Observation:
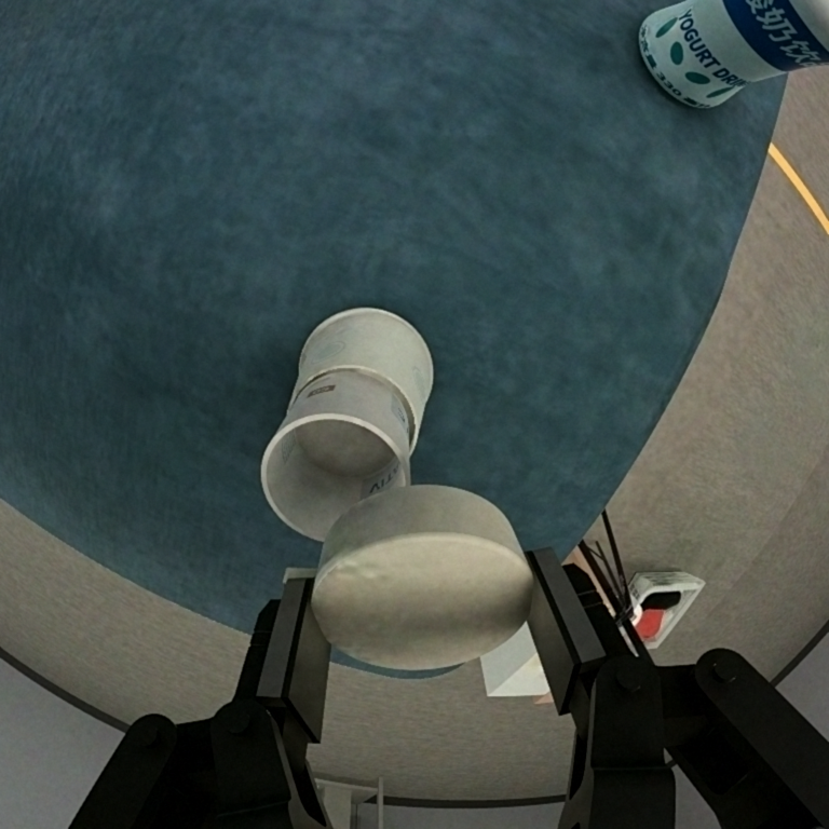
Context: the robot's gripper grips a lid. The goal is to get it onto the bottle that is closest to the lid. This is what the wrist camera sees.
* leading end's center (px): (419, 562)
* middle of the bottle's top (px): (334, 484)
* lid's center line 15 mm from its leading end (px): (424, 605)
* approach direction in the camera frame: [-0.04, -0.37, 0.93]
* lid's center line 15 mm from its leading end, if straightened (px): (422, 602)
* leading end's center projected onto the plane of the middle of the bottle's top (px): (416, 507)
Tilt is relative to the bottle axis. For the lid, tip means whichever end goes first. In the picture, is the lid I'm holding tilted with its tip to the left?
Yes
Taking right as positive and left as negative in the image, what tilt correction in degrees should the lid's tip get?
2°
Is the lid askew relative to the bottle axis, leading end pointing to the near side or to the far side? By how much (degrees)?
near side, 4°
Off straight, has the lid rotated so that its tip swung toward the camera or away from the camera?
Toward the camera
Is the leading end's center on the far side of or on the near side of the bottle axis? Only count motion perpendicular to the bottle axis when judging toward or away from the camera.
far side
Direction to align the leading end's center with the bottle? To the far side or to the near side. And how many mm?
near side, 6 mm
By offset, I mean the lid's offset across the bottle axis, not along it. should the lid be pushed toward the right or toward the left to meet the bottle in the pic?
toward the left
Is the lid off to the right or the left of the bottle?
It's off to the right.
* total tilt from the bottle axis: 4°
